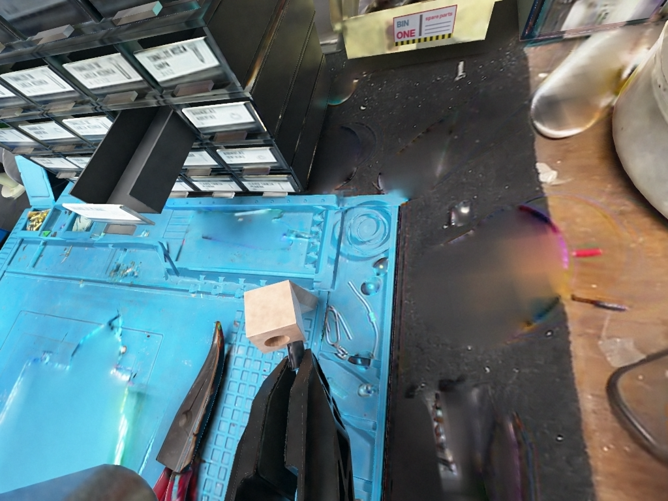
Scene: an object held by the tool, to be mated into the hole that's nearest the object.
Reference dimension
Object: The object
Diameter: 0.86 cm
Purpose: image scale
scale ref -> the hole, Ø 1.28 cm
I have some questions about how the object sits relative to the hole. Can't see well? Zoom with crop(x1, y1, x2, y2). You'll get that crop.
crop(250, 300, 350, 400)
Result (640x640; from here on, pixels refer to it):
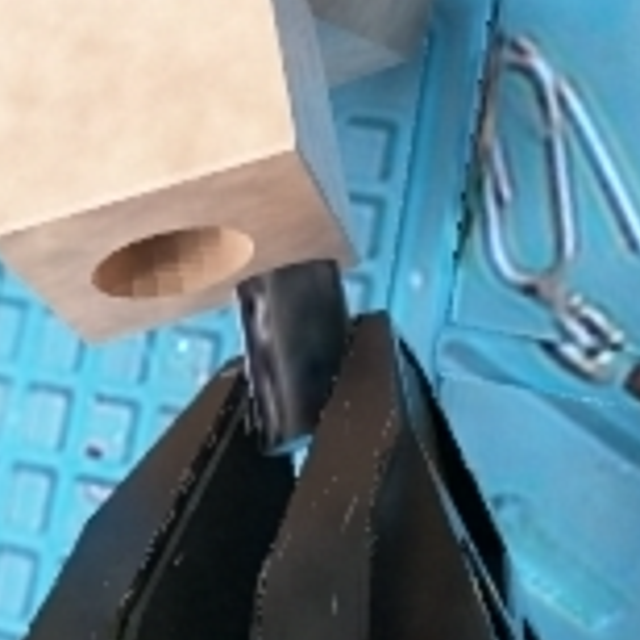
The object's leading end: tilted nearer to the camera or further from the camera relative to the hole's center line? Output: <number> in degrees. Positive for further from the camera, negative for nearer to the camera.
-11
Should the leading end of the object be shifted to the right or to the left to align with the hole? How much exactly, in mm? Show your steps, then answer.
Leading end at (286, 275), hole at (173, 264)
Gap along the axis ≈ 3.1 mm
Pushed straight in, it lands at (280, 239)
Its miss has a component of 109.3 px to the right
Scale that way ≈ 12.68 px/mm
Offset = 109.3 / 12.68 = 8.6 mm
Answer: 8.6 mm left
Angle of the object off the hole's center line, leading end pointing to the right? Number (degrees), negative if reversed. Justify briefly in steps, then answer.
Leading end at (286, 275)
10 mm back along its center line: (311, 406)
If it were straight, that would be at (307, 402)
The difference has a component of 3.7 px to the right
At about 13.23 px/mm, that's 3.7 / 13.23 = 0.3 mm
Its back end leans asin(0.3 / 10) = 2° that way, so its leading end points to the left
Answer: -2
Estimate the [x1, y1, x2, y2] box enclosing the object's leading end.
[233, 258, 338, 292]
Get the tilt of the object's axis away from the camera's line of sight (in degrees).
80
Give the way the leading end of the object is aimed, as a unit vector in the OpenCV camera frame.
[-0.26, -0.85, 0.46]
